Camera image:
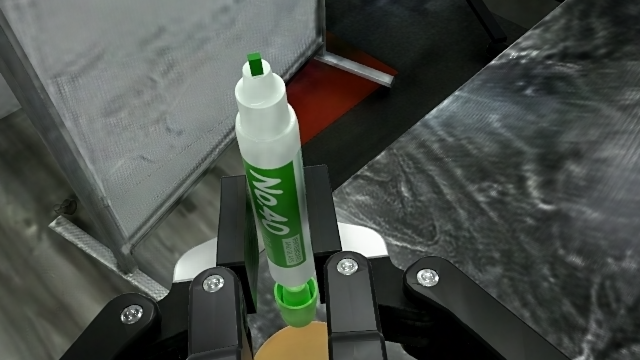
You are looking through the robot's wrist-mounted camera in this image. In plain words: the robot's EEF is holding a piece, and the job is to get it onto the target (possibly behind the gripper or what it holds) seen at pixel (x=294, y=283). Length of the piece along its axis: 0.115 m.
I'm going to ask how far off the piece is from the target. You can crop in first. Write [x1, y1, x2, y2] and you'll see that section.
[260, 210, 380, 330]
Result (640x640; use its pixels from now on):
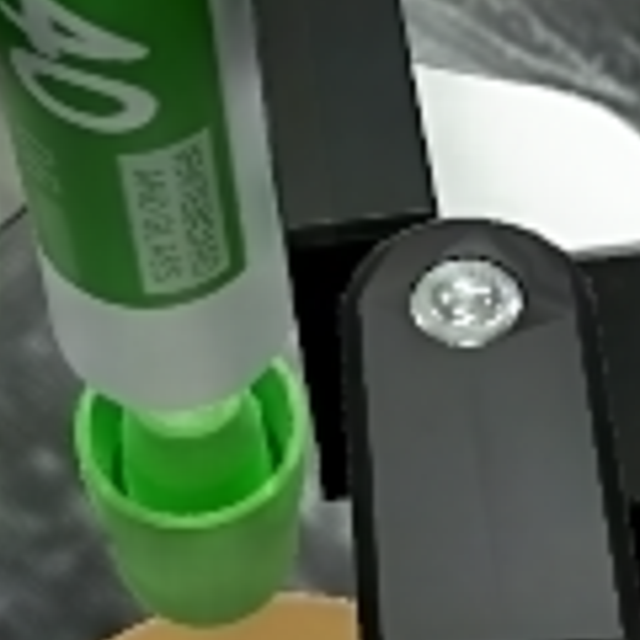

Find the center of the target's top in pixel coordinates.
x=186, y=389

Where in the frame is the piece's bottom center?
x=173, y=301

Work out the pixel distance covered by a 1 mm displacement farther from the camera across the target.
11.4

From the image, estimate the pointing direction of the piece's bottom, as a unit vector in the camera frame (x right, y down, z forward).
[0.03, 0.54, 0.84]

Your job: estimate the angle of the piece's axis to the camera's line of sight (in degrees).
25°

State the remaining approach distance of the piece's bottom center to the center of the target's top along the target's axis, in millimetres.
15.1 mm

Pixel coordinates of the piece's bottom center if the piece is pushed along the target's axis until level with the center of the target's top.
x=186, y=396

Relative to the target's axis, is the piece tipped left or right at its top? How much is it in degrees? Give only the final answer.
left, 1°

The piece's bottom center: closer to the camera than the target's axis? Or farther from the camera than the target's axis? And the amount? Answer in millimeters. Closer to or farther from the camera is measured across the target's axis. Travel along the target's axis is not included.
closer, 0.6 mm

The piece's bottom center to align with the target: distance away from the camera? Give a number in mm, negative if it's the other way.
0.6

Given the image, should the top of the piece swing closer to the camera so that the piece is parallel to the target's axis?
no

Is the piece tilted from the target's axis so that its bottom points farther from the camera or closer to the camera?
farther
